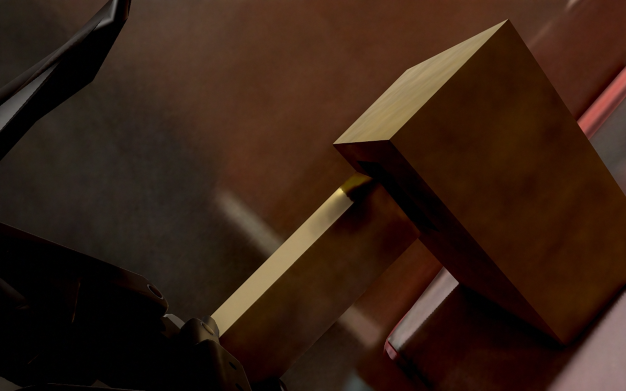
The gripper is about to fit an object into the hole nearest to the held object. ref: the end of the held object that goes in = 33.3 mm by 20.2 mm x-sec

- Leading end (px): (388, 201)
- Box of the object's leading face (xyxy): [356, 170, 423, 234]
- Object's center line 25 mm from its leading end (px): (347, 242)
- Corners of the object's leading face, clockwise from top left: (356, 170), (377, 179), (423, 234), (397, 219)
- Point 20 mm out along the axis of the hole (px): (362, 229)
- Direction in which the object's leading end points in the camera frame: [0.71, -0.70, 0.04]
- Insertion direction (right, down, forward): [0.70, -0.71, 0.05]
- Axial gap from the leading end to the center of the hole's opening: 3.4 mm
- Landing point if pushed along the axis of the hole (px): (394, 196)
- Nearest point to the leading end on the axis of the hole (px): (390, 200)

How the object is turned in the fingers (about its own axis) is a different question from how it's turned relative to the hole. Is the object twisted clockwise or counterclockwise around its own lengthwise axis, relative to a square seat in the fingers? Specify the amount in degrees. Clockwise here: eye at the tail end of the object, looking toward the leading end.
Clockwise, 17.1 degrees

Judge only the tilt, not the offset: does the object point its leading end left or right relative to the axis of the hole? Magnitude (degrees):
Right, 0.8 degrees

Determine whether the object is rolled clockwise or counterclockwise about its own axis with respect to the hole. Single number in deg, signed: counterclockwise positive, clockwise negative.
-7.3

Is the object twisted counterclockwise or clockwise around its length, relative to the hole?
Clockwise

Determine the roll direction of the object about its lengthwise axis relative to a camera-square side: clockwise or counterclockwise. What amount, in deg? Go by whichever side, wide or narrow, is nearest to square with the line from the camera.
Clockwise, 31.1 degrees

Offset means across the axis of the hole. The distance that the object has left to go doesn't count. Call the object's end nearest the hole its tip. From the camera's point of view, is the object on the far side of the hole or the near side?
The far side
